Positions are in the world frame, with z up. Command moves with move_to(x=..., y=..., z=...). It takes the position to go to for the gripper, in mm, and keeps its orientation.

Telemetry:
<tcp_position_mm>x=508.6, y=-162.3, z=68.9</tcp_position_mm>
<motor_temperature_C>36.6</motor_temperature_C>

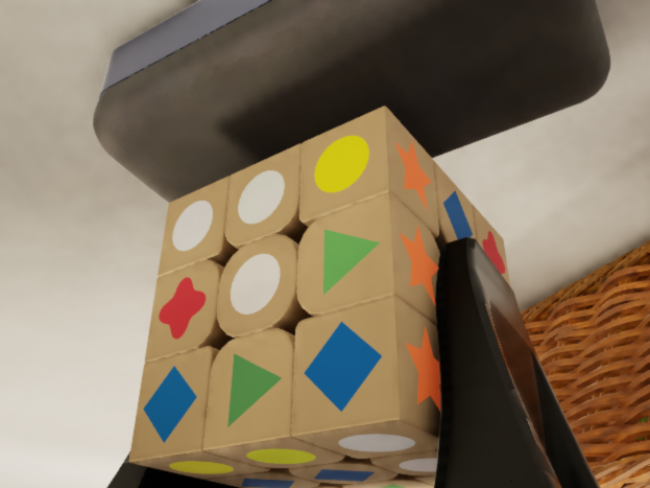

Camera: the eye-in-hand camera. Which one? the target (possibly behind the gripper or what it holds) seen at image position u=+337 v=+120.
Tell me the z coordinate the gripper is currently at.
68.9 mm
